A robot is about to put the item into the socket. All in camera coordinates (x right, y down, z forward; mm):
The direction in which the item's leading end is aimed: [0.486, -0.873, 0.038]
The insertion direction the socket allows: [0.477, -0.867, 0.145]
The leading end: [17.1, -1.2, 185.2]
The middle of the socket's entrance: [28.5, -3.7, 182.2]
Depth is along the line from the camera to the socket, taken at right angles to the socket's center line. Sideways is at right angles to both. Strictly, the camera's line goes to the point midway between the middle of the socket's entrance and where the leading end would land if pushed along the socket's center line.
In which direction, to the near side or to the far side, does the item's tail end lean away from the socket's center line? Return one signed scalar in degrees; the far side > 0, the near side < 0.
6
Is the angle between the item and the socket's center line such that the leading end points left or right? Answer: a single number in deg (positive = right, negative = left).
1
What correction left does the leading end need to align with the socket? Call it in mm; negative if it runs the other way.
-9.2
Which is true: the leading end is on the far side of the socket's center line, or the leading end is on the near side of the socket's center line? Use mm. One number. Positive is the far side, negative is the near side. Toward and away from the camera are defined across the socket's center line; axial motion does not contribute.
3.1
